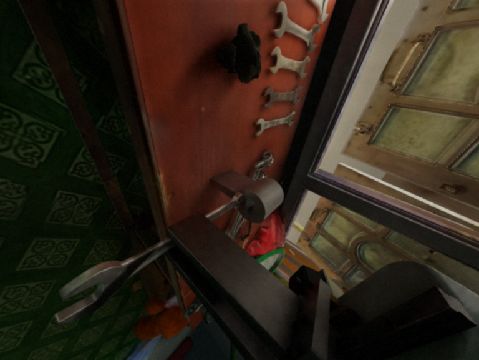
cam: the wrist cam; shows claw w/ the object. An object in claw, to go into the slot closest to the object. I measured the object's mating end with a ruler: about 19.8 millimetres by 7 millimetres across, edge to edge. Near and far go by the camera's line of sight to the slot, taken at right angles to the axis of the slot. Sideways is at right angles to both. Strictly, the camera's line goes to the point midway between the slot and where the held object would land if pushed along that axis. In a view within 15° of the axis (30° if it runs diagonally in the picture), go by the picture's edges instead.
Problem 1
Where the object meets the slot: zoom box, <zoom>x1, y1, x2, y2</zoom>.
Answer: <zoom>200, 140, 300, 240</zoom>
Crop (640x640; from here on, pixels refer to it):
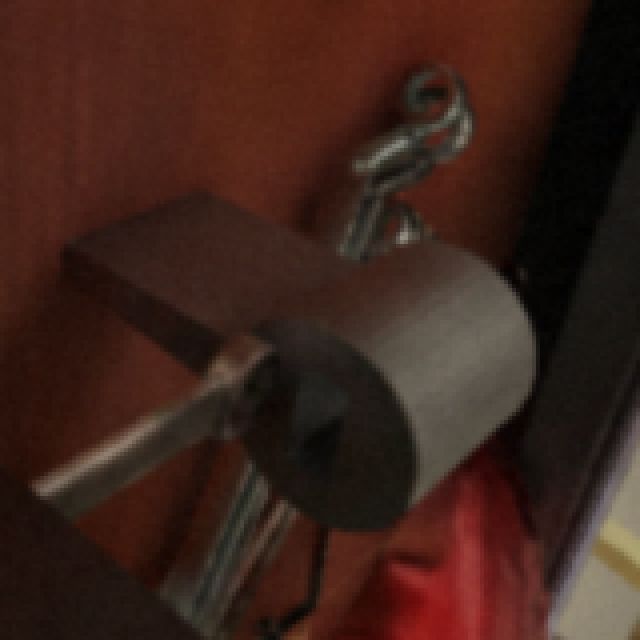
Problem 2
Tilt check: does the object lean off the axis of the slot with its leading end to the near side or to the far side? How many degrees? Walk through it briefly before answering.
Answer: Leading end at (263, 371)
50 mm back along its center line: (96, 475)
If it were straight, that would be at (59, 498)
The difference has a component of 36.4 px to the near side
At about 3.25 px/mm, that's 36.4 / 3.25 = 11.2 mm
Its rear end leans asin(11.2 / 50) = 13° that way, so its leading end points to the far side
Answer: Far side, 13°
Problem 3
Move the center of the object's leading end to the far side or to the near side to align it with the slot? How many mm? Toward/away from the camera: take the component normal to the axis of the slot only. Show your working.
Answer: Leading end at (263, 371), slot at (315, 427)
Gap along the axis ≈ 1.9 mm
Pushed straight in, it lands at (269, 367)
Its miss has a component of 4.9 px to the far side
Scale that way ≈ 3.45 px/mm
Offset = 4.9 / 3.45 = 1.4 mm
Answer: Near side, 1.4 mm
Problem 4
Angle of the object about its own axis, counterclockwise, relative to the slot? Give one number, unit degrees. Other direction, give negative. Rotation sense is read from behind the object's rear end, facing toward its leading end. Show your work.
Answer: Across its leading end, its midline runs from (248, 363) to (278, 380)
Matched to the slot, that would run from (248, 363) to (279, 379)
So it's rolled about 2° clockwise
Answer: -2
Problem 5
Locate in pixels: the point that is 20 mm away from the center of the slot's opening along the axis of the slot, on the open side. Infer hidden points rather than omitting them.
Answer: (246, 477)
